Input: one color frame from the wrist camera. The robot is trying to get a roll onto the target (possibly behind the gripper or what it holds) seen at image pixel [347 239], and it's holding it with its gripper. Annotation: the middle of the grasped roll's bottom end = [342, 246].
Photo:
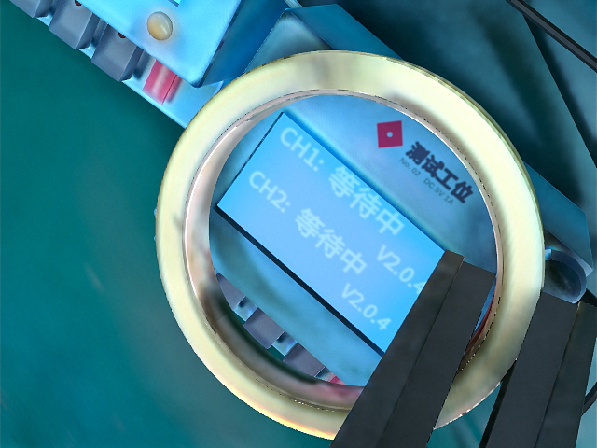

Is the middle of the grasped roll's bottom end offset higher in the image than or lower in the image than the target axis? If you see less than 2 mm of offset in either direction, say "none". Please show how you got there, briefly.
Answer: Leading end at [342, 246], target at [347, 239]
Gap along the axis ≈ 14.3 mm
Pushed straight on, it lands at [357, 227]
Its miss has a component of 13.2 px up in the image
Scale that way ≈ 3.39 px/mm
Offset = 13.2 / 3.39 = 3.9 mm
Final answer: higher

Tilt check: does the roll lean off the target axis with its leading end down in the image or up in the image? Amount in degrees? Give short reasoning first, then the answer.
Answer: Leading end at [342, 246]
10 mm back along its center line: [331, 257]
If it were straight, that would be at [330, 261]
The difference has a component of 4.5 px up in the image
At about 3.84 px/mm, that's 4.5 / 3.84 = 1.2 mm
Its rear end leans asin(1.2 / 10) = 7° that way, so its leading end points down in the image
Final answer: 7° down

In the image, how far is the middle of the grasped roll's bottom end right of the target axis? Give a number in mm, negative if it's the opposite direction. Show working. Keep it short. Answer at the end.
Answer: Leading end at [342, 246], target at [347, 239]
Gap along the axis ≈ 14.3 mm
Pushed straight on, it lands at [357, 227]
Its miss has a component of 10.4 px right
Scale that way ≈ 3.55 px/mm
Offset = 10.4 / 3.55 = 2.9 mm
Final answer: +2.9
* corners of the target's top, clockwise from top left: [284, 7], [596, 272], [399, 433], [150, 213]
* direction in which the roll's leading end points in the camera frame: [0.34, -0.22, 0.91]
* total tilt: 7°
